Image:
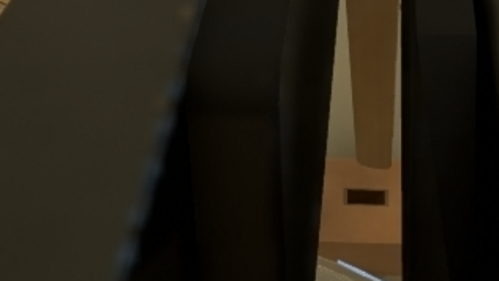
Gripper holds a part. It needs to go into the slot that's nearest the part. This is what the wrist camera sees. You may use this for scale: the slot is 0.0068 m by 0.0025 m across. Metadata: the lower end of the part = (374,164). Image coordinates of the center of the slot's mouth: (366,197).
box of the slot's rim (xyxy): [347, 189, 385, 205]
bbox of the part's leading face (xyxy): [360, 158, 389, 171]
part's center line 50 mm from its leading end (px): (373,61)
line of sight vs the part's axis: 14°
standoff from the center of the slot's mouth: 21.5 mm
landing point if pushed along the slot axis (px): (351,197)
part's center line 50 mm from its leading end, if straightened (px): (453,55)
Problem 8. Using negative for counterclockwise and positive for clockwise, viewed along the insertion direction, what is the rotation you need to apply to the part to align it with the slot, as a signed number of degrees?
-11°
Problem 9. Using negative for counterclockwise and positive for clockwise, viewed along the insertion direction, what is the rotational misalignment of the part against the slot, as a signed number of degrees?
+11°
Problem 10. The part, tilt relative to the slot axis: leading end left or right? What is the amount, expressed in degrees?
right, 11°
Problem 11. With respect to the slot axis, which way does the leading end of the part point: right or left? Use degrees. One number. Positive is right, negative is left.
11
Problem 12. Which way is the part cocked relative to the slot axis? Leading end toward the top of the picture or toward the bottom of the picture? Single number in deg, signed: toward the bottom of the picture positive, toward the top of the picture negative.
-1
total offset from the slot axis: 2.7 mm
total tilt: 11°
